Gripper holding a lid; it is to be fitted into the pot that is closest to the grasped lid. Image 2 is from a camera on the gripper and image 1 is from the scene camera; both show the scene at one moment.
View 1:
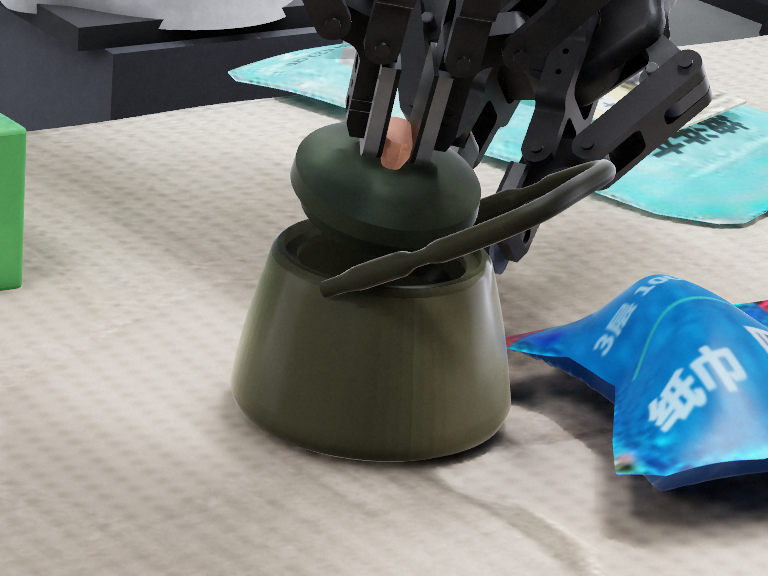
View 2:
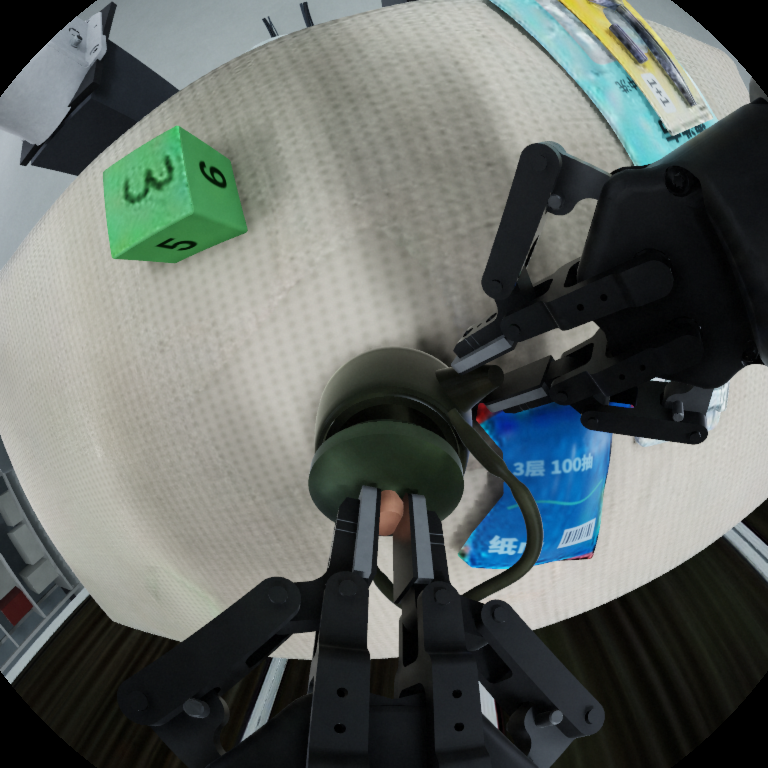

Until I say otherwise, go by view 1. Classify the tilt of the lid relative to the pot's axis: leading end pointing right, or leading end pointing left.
left
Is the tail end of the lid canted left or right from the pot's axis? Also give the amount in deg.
right, 8 deg
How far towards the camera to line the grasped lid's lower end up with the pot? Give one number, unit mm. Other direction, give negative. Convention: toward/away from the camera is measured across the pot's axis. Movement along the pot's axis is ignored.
+3.6
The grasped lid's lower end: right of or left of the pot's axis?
left
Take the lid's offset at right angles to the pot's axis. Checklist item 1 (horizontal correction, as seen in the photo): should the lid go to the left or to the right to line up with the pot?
Right
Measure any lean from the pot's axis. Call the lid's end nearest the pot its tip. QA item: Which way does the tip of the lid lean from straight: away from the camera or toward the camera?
The tip leans 14° away from the camera.
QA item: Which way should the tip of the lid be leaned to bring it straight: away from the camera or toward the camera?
The tip should be leaned 14° toward the camera.
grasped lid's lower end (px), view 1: (379, 209)
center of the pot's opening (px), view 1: (382, 248)
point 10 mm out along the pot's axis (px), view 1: (385, 221)
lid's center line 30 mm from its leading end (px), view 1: (398, 138)
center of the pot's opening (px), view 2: (389, 463)
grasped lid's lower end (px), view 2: (386, 468)
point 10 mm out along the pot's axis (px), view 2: (388, 473)
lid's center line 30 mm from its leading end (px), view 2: (385, 522)
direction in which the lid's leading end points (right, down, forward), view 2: [0.02, -0.50, 0.86]
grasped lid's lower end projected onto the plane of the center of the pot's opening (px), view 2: (388, 456)
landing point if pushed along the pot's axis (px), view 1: (376, 244)
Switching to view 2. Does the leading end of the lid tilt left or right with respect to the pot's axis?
left
